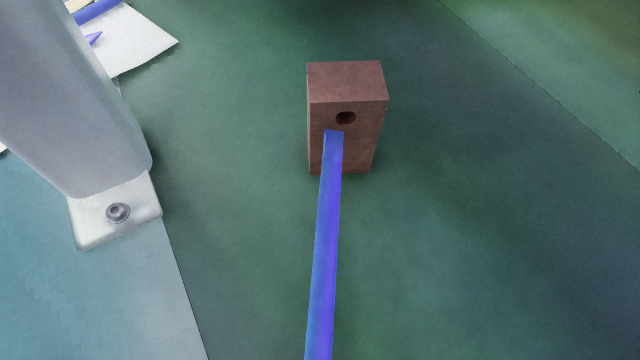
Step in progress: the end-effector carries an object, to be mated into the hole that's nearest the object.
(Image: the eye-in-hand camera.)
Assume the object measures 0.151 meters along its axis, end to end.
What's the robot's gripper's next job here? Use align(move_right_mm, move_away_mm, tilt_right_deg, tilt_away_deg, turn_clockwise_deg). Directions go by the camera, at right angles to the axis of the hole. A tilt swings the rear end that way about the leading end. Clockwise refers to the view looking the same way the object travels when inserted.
align(5.8, 1.0, 8, 2, 0)

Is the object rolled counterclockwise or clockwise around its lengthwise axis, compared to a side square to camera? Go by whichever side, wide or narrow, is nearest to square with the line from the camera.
clockwise

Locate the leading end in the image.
(334, 130)

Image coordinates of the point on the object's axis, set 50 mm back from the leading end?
(326, 237)

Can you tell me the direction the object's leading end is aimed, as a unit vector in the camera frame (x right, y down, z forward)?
[0.08, -0.85, 0.52]

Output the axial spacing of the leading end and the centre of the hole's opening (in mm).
7 mm

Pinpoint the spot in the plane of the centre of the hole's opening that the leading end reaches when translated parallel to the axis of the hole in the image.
(332, 118)
